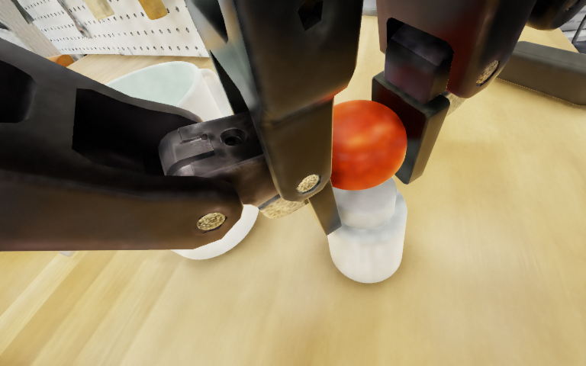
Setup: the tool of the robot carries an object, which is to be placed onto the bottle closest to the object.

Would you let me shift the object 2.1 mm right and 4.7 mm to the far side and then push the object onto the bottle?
Not yet. That move goes the wrong way. Tilt the object's tail end 10° to the far side, pivoting on its bottom. Shift the object 2.1 mm right and 4.7 mm to the near side. Then guide it straight on.
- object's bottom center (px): (354, 150)
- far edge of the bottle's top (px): (361, 164)
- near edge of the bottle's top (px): (364, 215)
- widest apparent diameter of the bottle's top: 67 px
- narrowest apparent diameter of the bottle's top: 51 px
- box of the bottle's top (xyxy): [330, 164, 397, 214]
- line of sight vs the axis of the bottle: 38°
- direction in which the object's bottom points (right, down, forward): [0.26, 0.49, 0.83]
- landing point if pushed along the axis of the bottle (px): (355, 177)
